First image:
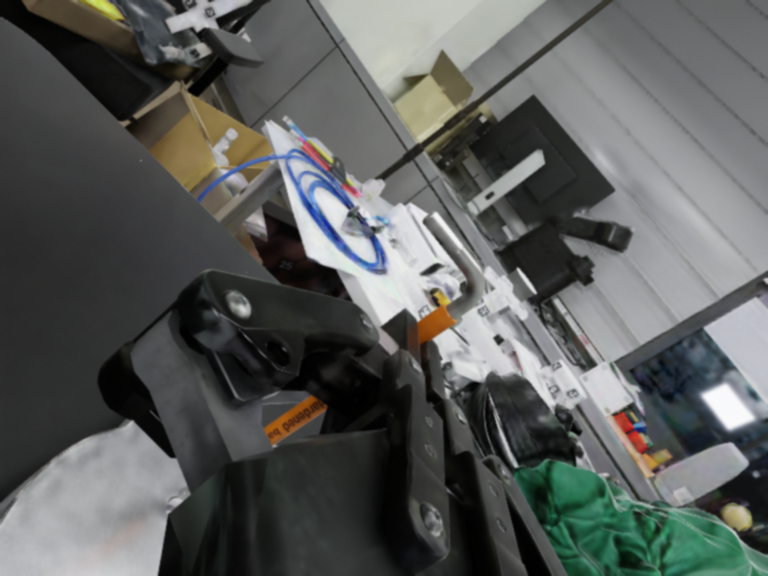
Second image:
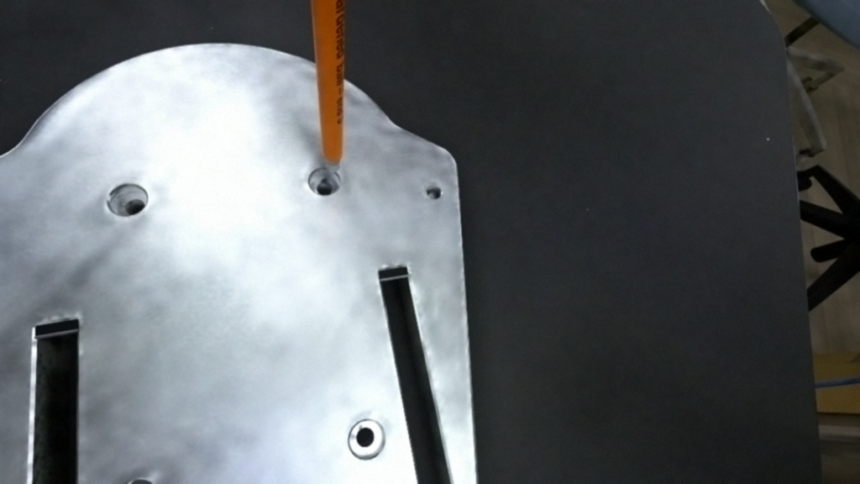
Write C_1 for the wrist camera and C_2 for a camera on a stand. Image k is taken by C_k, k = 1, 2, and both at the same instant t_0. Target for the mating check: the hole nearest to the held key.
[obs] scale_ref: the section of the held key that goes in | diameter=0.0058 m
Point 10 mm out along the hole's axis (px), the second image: x=324, y=169
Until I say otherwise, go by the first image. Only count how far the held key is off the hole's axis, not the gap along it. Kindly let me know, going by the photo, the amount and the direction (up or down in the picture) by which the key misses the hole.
Up, 4.7 mm
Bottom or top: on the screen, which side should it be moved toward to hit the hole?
bottom
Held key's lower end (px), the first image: x=182, y=495
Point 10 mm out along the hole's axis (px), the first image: x=195, y=500
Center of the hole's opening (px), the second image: x=324, y=181
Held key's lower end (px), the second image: x=333, y=168
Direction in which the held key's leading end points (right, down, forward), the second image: [-0.19, 0.35, 0.92]
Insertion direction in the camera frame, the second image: [-0.23, 0.33, 0.92]
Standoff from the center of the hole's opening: 5.4 mm
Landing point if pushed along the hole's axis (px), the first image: x=173, y=501
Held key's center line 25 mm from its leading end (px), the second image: x=332, y=132
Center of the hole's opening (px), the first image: x=179, y=511
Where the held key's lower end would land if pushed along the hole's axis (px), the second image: x=332, y=174
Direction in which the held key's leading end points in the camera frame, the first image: [-0.76, 0.56, 0.32]
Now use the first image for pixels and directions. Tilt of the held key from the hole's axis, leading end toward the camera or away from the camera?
Away
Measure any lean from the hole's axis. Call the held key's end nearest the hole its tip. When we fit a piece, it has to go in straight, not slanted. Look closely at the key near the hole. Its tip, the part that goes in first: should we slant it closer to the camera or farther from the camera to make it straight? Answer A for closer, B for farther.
A
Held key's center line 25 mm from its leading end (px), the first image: x=221, y=468
